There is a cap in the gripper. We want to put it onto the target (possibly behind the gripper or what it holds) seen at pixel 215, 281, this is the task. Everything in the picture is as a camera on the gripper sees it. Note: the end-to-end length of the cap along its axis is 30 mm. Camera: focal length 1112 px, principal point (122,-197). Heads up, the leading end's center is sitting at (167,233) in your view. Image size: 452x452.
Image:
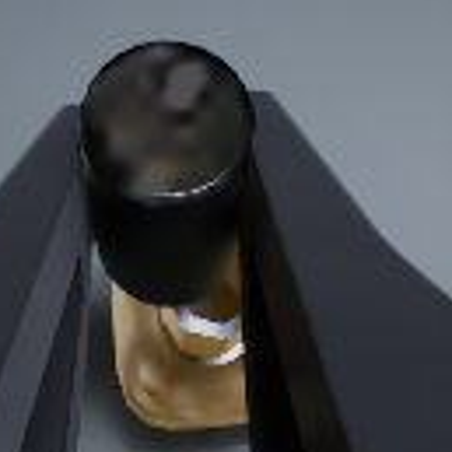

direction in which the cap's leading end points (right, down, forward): [0.03, 0.64, 0.76]
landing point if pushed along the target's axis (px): (167,242)
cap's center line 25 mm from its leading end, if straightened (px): (168,182)
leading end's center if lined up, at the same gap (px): (217,273)
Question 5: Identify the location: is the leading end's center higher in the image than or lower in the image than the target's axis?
higher
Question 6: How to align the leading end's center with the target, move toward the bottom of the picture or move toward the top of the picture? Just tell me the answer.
down
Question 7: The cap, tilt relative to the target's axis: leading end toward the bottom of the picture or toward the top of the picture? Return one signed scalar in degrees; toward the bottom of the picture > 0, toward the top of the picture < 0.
9
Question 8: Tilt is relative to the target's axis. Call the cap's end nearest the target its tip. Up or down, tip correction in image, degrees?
Up 9°
